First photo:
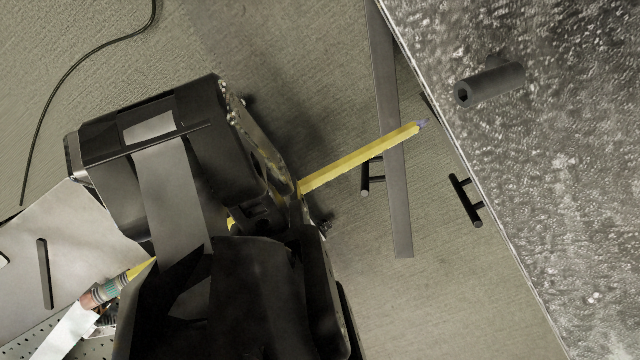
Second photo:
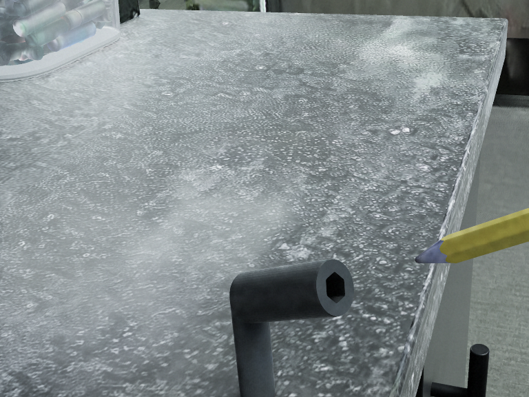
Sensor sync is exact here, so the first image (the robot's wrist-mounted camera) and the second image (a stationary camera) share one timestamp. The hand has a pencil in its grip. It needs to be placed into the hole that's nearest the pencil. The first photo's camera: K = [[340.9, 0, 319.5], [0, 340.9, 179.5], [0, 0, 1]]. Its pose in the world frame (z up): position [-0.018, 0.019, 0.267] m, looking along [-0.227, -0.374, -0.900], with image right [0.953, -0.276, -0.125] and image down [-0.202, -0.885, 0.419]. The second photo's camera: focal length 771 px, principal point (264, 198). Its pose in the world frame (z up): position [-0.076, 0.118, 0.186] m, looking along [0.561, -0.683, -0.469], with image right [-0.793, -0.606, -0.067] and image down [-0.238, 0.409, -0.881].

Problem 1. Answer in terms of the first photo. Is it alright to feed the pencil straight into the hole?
Not yet. Swing the pencil's rear end 5.9° toward the top of the picture and 6.1° to the far side, pivoting on its leading end. Move the pencil 0.65 cm toward the top of the picture. Then guide it straight in.
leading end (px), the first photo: (428, 119)
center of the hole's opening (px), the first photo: (462, 94)
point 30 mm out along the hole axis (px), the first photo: (417, 111)
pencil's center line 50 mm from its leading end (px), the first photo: (356, 158)
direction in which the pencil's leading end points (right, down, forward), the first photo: [0.85, -0.45, 0.28]
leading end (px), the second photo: (416, 260)
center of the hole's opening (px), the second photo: (335, 287)
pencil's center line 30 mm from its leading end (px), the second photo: (516, 228)
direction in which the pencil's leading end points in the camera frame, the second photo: [-0.67, 0.31, 0.68]
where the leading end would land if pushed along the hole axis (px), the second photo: (343, 269)
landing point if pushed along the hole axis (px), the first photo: (466, 104)
